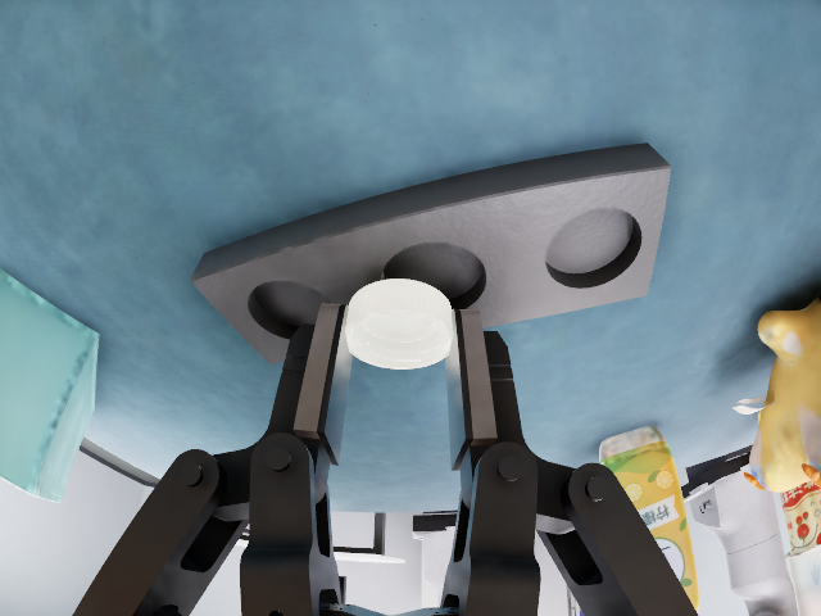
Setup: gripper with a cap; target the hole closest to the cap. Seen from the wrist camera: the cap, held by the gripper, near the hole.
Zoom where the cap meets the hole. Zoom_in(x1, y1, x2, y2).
zoom_in(230, 120, 560, 450)
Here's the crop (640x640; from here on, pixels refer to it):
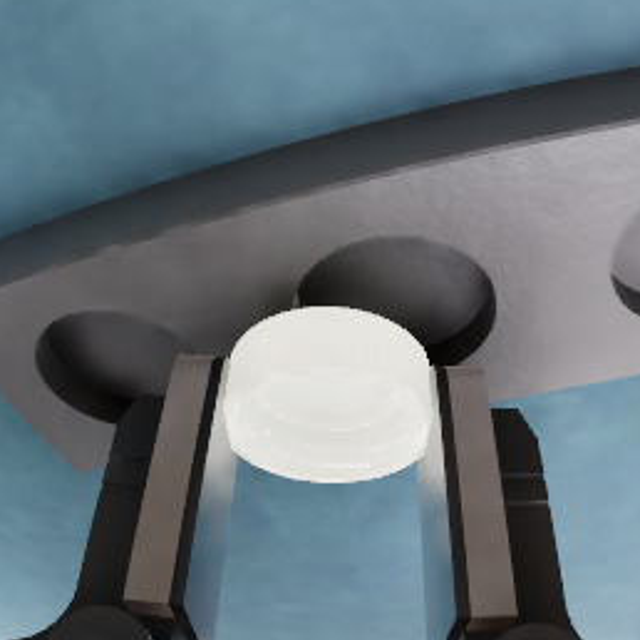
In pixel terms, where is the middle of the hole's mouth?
(395, 315)
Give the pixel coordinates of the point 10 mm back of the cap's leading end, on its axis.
(327, 427)
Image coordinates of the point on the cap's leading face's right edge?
(429, 369)
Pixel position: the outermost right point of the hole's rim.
(496, 315)
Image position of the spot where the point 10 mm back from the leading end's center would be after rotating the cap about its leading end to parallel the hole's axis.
(328, 424)
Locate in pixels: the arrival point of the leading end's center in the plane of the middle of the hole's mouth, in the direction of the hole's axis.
(331, 336)
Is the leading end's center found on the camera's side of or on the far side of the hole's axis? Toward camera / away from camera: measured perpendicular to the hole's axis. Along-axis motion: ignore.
far side
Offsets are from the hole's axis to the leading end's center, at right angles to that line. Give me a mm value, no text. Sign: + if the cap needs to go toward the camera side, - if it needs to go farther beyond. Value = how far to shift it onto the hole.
4.5
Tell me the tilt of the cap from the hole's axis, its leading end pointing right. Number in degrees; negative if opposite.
1
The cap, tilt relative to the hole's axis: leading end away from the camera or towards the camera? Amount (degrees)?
towards, 4 degrees
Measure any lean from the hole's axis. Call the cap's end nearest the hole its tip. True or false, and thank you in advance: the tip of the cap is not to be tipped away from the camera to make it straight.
False
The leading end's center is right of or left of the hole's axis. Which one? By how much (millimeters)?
left, 9.6 mm
